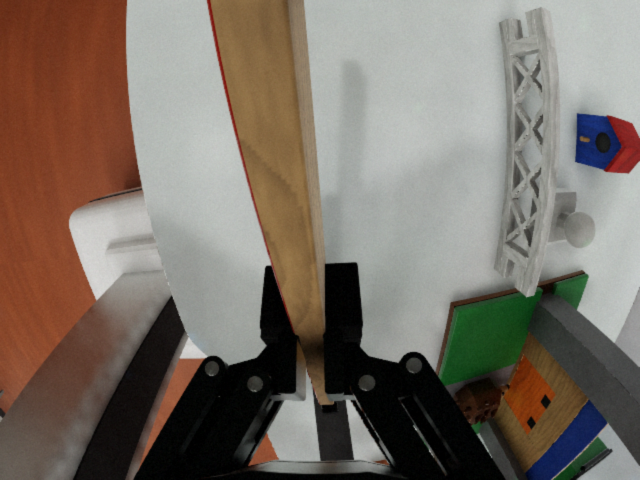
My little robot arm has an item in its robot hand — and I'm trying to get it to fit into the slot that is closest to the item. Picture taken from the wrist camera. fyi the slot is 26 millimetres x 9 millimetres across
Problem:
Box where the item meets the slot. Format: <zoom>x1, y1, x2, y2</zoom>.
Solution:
<zoom>250, 300, 410, 460</zoom>
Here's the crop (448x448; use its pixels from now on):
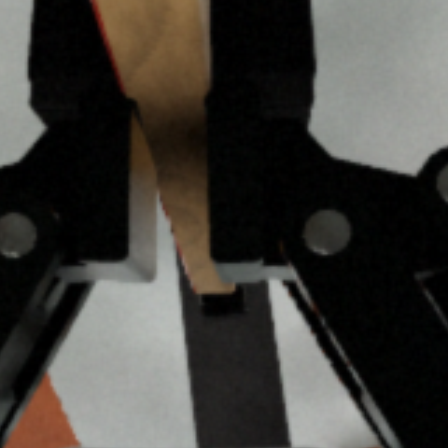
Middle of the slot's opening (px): [217, 254]
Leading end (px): [214, 228]
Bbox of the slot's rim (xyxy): [188, 192, 247, 317]
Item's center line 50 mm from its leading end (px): [195, 120]
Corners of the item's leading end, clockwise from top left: [194, 165], [233, 164], [235, 293], [193, 293]
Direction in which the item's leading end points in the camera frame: [0.06, 0.68, 0.73]
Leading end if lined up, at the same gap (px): [214, 229]
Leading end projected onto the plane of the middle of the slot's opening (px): [217, 253]
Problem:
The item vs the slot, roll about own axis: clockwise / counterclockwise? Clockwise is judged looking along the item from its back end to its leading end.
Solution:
Clockwise
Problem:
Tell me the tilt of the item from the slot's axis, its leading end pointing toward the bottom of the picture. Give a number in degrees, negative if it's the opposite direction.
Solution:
3.3
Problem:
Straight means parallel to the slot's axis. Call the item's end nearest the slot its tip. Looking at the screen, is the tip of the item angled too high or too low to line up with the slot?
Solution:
Too low
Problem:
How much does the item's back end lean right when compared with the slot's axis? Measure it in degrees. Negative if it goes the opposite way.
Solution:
-1.2
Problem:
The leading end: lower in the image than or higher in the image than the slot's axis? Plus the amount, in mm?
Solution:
Higher, 0.3 mm
